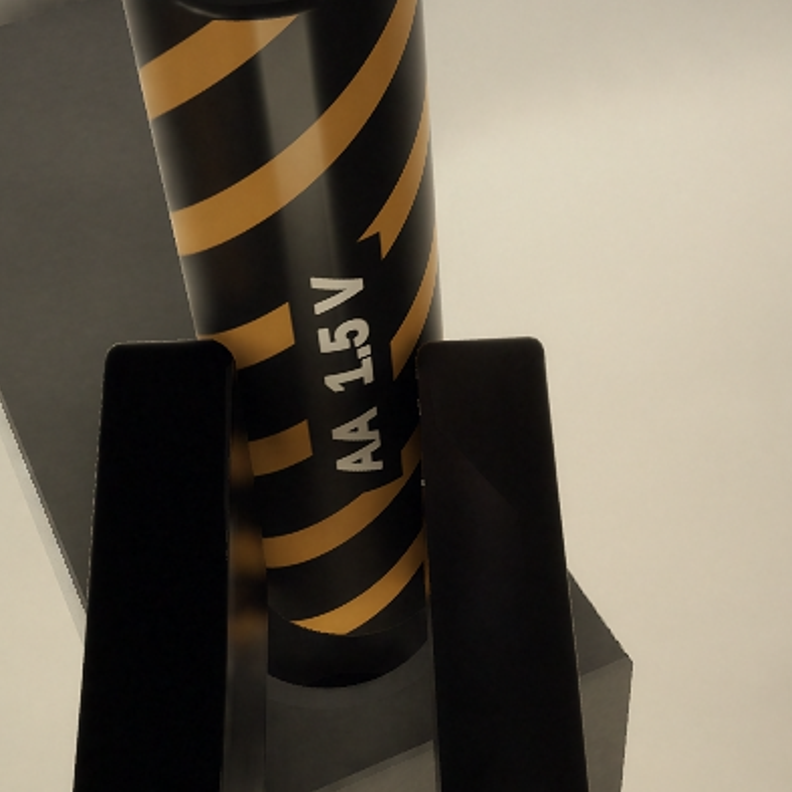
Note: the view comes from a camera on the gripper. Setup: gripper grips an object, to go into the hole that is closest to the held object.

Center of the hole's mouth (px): (332, 594)
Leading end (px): (352, 554)
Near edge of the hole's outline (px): (343, 687)
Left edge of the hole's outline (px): (222, 608)
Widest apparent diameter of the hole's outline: 220 px
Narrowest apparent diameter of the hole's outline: 176 px
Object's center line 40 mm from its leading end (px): (283, 71)
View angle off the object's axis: 37.6°
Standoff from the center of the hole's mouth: 8 mm
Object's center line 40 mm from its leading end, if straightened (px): (293, 64)
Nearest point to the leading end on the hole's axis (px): (323, 527)

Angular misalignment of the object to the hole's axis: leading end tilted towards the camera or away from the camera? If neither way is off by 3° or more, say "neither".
neither

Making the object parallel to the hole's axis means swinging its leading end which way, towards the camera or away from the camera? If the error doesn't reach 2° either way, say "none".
none

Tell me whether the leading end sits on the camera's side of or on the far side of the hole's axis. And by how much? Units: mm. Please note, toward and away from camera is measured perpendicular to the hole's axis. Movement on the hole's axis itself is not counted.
Camera's side, 3 mm

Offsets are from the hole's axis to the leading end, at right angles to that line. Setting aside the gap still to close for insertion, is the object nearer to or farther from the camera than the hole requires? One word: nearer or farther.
nearer

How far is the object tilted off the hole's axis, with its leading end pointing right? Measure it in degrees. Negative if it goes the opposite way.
0.8

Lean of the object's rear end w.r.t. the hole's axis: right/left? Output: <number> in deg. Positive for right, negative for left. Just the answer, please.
-0.8
